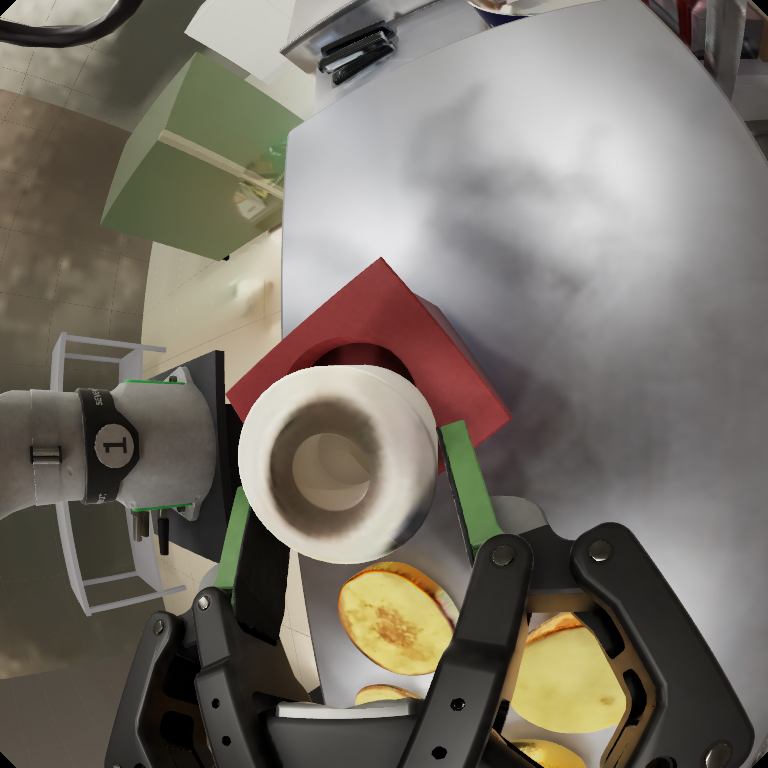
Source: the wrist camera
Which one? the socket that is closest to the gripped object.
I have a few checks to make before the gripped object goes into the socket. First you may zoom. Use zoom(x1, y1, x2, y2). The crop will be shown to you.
zoom(170, 220, 540, 590)
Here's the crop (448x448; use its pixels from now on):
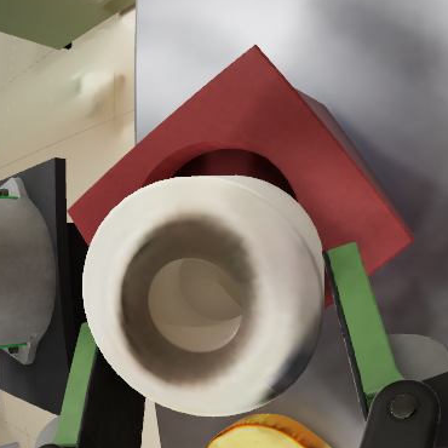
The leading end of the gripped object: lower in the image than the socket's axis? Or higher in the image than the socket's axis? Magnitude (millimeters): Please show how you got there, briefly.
Leading end at (234, 264), socket at (212, 231)
Gap along the axis ≈ 4.0 mm
Pushed straight in, it lands at (237, 263)
Its miss has a component of 38.2 px toward the bottom of the picture
Scale that way ≈ 3.0 px/mm
Offset = 38.2 / 3.0 = 12.7 mm
Final answer: 12.7 mm lower
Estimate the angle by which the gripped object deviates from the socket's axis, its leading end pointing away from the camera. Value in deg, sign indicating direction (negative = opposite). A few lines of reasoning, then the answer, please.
Leading end at (234, 264)
30 mm back along its center line: (211, 288)
If it were straight, that would be at (205, 279)
The difference has a component of 2.3 px nearer to the camera
At about 3.64 px/mm, that's 2.3 / 3.64 = 0.6 mm
Its tail end leans asin(0.6 / 30) = 1° that way, so its leading end points further from the camera
Final answer: 1
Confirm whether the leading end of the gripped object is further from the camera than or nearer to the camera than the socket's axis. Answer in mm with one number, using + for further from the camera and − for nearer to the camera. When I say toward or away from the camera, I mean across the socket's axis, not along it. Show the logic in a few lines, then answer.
Leading end at (234, 264), socket at (212, 231)
Gap along the axis ≈ 4.0 mm
Pushed straight in, it lands at (237, 263)
Its miss has a component of 13.4 px nearer to the camera
Scale that way ≈ 2.88 px/mm
Offset = 13.4 / 2.88 = 4.7 mm
Final answer: -4.7
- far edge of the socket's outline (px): (135, 258)
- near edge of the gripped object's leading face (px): (319, 236)
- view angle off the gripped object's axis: 16°
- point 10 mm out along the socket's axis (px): (203, 233)
